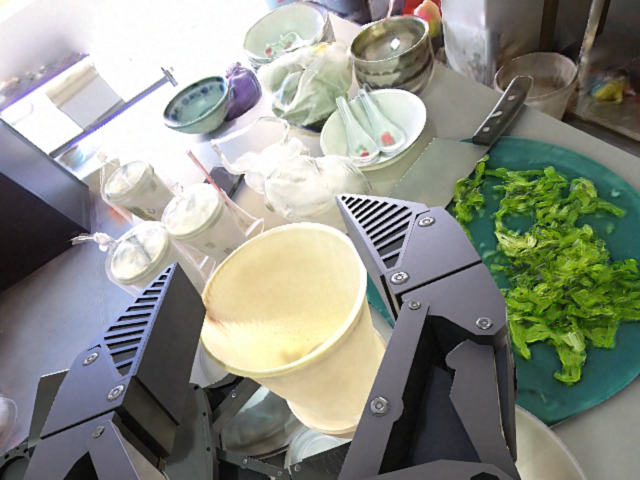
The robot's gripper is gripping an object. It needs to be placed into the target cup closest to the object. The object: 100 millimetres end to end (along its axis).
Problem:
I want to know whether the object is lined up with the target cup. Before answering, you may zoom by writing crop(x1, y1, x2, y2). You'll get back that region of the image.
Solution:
crop(160, 200, 440, 480)
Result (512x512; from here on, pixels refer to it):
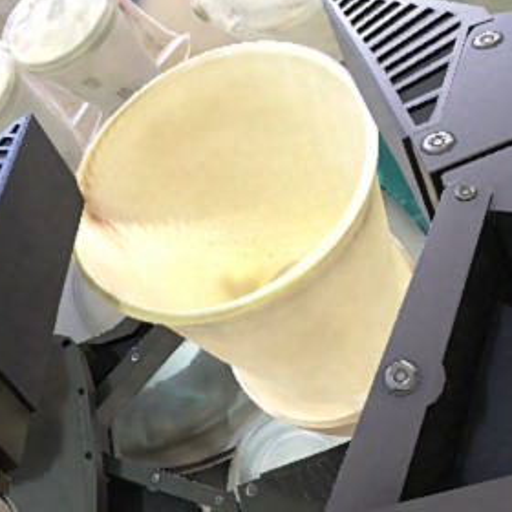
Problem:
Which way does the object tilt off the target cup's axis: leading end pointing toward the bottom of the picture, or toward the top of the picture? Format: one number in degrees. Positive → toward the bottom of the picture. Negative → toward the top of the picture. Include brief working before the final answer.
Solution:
Leading end at (327, 324)
50 mm back along its center line: (280, 255)
If it were straight, that would be at (274, 280)
The difference has a component of 25.3 px toward the top of the picture
At about 3.41 px/mm, that's 25.3 / 3.41 = 7.4 mm
Its rear end leans asin(7.4 / 50) = 9° that way, so its leading end points toward the bottom of the picture
Final answer: 9
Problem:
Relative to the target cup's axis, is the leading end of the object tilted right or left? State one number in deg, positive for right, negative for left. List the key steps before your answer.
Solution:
Leading end at (327, 324)
50 mm back along its center line: (280, 255)
If it were straight, that would be at (274, 280)
The difference has a component of 5.4 px right
At about 3.25 px/mm, that's 5.4 / 3.25 = 1.7 mm
Its rear end leans asin(1.7 / 50) = 2° that way, so its leading end points left
Final answer: -2
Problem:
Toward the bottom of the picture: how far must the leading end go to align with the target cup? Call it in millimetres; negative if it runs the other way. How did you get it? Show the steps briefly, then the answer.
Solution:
Leading end at (327, 324), target cup at (318, 309)
Gap along the axis ≈ 18.8 mm
Pushed straight in, it lands at (343, 336)
Its miss has a component of 29.8 px toward the bottom of the picture
Scale that way ≈ 2.78 px/mm
Offset = 29.8 / 2.78 = 10.7 mm
Final answer: -10.7
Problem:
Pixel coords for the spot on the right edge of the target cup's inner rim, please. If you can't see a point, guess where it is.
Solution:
(417, 299)
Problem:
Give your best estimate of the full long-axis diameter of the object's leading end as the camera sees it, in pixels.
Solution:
156
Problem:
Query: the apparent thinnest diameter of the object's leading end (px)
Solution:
141
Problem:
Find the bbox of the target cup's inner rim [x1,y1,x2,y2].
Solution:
[227, 214, 417, 420]
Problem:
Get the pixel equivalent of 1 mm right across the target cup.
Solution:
2.5
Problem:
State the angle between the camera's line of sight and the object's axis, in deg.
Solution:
27
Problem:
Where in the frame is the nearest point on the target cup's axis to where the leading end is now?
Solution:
(301, 295)
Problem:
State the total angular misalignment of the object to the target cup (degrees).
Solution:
9
